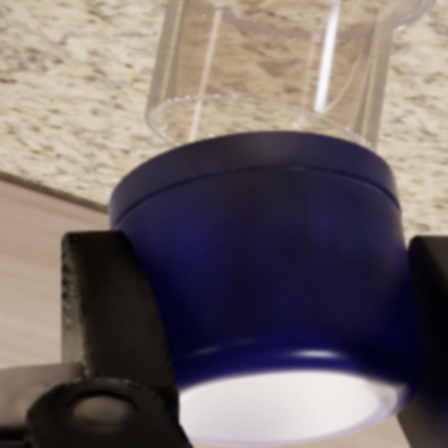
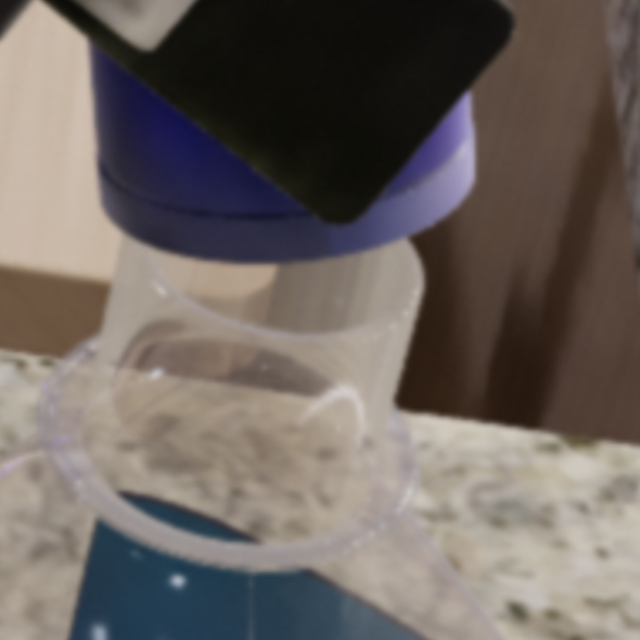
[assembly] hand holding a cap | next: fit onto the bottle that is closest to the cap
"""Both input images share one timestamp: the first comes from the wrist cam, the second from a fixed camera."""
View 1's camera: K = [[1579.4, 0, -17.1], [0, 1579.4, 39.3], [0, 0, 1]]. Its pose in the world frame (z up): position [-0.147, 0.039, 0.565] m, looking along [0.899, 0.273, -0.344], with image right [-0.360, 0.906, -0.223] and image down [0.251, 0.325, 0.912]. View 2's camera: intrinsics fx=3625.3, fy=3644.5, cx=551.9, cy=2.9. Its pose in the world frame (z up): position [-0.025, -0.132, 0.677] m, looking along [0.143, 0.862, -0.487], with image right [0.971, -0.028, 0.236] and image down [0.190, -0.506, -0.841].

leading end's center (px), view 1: (250, 197)
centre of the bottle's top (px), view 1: (258, 137)
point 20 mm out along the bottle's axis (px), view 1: (227, 315)
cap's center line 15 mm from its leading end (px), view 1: (266, 329)
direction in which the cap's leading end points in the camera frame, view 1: [-0.02, -0.85, 0.53]
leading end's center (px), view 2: (288, 183)
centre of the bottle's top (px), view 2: (274, 253)
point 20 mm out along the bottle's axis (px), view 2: (324, 50)
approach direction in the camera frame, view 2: [-0.24, 0.84, 0.49]
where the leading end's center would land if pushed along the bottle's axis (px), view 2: (271, 252)
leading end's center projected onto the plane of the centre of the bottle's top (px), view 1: (260, 137)

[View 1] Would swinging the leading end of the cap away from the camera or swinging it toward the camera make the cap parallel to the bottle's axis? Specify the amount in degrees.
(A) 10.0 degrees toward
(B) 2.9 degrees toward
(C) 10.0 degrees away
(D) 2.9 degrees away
A

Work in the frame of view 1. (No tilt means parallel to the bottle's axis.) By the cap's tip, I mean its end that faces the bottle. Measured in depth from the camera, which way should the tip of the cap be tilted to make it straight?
Toward the camera

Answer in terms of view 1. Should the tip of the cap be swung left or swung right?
It should be swung right.

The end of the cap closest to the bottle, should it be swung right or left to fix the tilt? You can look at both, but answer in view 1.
It should be swung right.

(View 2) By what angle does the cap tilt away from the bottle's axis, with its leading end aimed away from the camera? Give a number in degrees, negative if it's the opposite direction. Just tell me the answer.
-7.3

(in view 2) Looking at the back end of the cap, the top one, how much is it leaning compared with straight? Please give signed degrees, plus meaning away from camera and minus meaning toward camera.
+7.3°

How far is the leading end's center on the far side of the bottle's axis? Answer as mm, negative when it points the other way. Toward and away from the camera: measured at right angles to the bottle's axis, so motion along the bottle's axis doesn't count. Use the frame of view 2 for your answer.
+0.1
